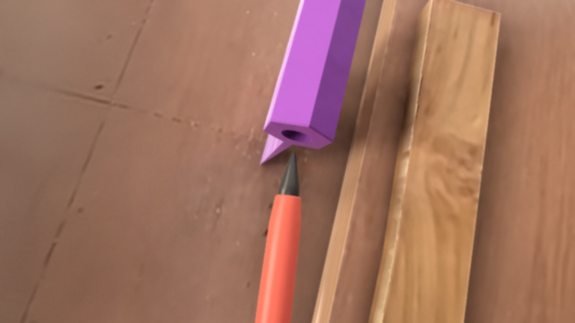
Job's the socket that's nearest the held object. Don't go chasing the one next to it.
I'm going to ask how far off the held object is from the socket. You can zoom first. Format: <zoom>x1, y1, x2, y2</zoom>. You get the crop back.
<zoom>200, 70, 380, 250</zoom>
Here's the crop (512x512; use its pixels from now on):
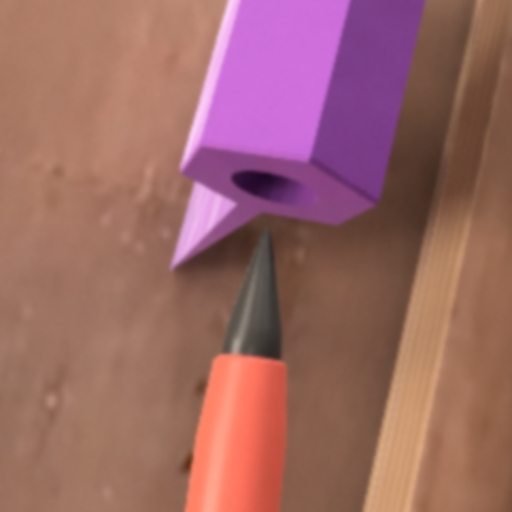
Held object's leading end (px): (267, 228)
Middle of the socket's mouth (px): (274, 188)
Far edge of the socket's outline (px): (271, 201)
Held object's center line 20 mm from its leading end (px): (243, 425)
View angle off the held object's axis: 75°
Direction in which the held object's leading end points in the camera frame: [0.12, -0.97, 0.22]
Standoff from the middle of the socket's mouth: 5.0 mm
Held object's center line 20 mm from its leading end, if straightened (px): (217, 420)
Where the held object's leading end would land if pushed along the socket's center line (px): (278, 182)
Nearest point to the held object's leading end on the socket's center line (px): (263, 233)

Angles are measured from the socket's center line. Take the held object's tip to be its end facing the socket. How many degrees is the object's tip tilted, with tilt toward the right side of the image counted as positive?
-7°

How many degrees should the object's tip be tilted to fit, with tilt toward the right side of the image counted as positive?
7°

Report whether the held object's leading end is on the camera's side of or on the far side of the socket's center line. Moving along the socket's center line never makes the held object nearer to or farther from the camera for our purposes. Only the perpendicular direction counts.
Camera's side

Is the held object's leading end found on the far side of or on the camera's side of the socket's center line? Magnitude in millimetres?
Camera's side, 2.5 mm
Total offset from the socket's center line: 2.5 mm
